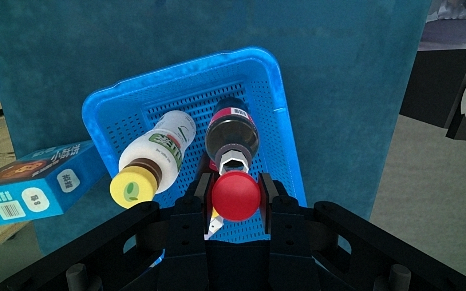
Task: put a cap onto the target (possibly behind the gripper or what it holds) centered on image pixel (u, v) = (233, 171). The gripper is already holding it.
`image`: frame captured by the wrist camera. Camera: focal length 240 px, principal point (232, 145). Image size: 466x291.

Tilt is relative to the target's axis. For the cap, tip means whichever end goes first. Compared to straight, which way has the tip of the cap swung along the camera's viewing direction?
Away from the camera
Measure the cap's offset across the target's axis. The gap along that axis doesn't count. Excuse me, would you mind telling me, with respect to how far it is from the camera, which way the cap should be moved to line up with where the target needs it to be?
Farther from the camera
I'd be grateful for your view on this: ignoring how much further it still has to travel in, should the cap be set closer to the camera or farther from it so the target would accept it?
farther
